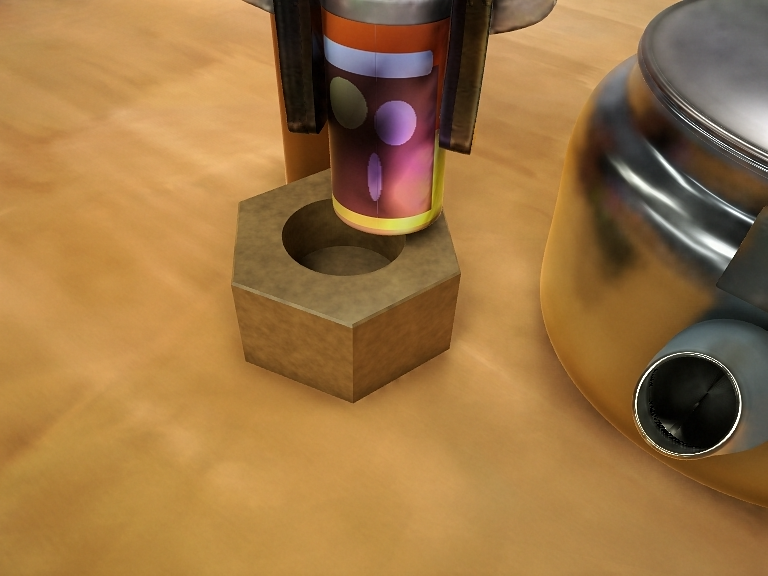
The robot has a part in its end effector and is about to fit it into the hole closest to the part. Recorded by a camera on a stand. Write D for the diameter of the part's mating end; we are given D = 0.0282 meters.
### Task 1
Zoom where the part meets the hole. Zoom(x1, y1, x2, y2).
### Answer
zoom(190, 0, 590, 400)
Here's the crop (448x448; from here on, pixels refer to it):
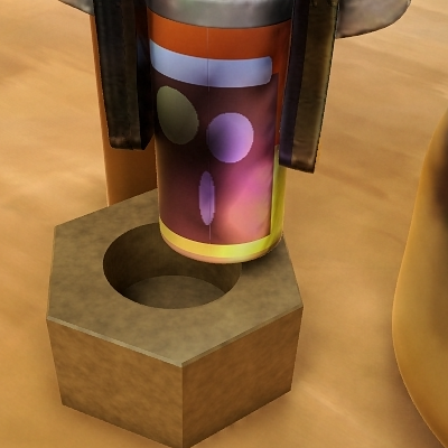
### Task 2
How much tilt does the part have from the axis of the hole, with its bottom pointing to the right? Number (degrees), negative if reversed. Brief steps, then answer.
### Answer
Bottom at (220, 233)
30 mm back along its center line: (226, 106)
If it were straight, that would be at (225, 112)
The difference has a component of 1.4 px to the right
At about 5.0 px/mm, that's 1.4 / 5.0 = 0.3 mm
Its rear end leans asin(0.3 / 30) = 1° that way, so its bottom points to the left
Answer: -1
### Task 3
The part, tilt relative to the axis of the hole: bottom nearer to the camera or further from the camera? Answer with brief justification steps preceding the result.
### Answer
Bottom at (220, 233)
30 mm back along its center line: (226, 106)
If it were straight, that would be at (225, 112)
The difference has a component of 7.0 px further from the camera
At about 2.47 px/mm, that's 7.0 / 2.47 = 2.8 mm
Its rear end leans asin(2.8 / 30) = 5° that way, so its bottom points nearer to the camera
Answer: Nearer
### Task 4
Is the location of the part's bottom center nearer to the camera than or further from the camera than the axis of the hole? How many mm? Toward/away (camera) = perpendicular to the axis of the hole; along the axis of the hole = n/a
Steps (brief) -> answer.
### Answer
Bottom at (220, 233), hole at (172, 262)
Gap along the axis ≈ 2.1 mm
Pushed straight in, it lands at (220, 241)
Its miss has a component of 22.0 px further from the camera
Scale that way ≈ 2.8 px/mm
Offset = 22.0 / 2.8 = 7.9 mm
Answer: 7.9 mm further
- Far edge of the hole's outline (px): (174, 220)
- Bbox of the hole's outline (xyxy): [103, 221, 241, 308]
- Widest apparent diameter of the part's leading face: 120 px
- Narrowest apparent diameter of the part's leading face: 64 px
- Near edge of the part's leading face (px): (221, 268)
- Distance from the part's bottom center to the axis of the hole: 13.3 mm
